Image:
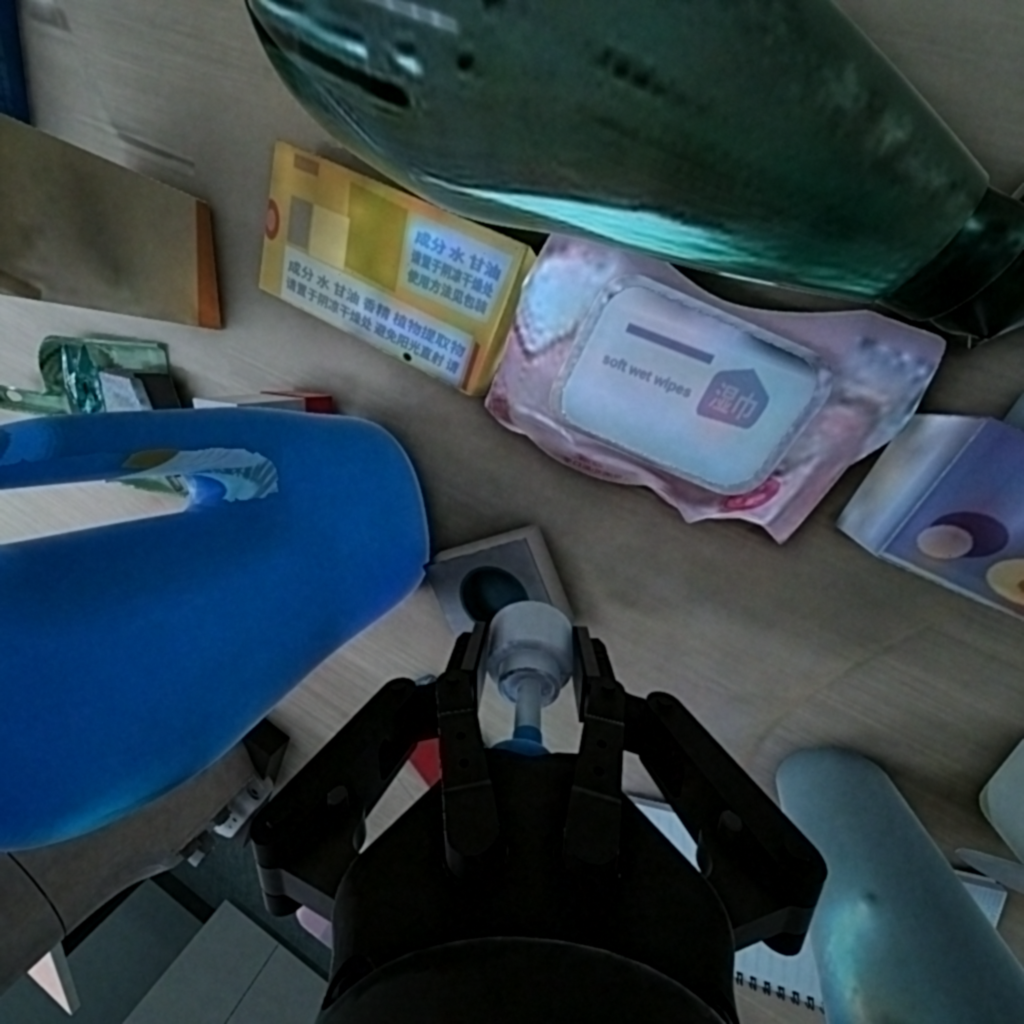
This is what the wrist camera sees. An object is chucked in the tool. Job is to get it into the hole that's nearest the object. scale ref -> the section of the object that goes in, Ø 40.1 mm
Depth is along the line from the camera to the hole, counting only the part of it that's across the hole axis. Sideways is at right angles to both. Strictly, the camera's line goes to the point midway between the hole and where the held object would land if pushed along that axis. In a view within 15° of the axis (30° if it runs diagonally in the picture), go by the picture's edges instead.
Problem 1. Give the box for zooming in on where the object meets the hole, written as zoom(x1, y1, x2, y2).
zoom(400, 510, 740, 850)
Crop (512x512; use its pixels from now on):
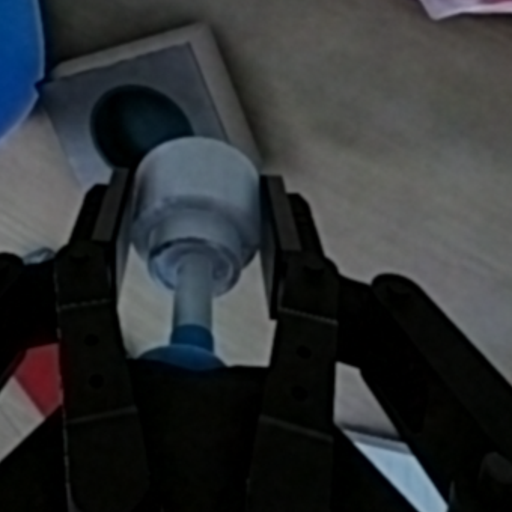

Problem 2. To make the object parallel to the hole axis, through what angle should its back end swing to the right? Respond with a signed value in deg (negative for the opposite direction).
-18.0

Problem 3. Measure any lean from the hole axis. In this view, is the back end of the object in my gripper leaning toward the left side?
No

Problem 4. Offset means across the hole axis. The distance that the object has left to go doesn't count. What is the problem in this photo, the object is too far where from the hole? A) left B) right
B

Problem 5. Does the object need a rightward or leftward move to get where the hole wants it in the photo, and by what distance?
Leftward, 25.9 mm

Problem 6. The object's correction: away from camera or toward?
Away from the camera.

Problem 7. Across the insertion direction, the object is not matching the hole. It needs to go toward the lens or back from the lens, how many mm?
Back from the lens, 23.7 mm.

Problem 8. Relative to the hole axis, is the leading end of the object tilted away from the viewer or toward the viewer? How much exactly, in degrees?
Toward, 1.1 deg

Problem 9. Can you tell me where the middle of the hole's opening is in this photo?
(141, 136)

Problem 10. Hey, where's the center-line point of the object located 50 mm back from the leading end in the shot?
(193, 331)

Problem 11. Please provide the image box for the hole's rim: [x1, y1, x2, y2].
[94, 89, 189, 181]

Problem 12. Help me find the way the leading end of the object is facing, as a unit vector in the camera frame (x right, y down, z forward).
[0.06, -0.46, 0.89]

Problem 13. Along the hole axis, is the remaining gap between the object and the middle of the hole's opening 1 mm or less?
No

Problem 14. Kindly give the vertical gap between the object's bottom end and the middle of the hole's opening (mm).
36.0 mm

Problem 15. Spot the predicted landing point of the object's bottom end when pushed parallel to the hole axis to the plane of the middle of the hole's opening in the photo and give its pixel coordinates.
(223, 130)

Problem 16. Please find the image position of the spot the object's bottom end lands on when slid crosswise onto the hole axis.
(102, 188)
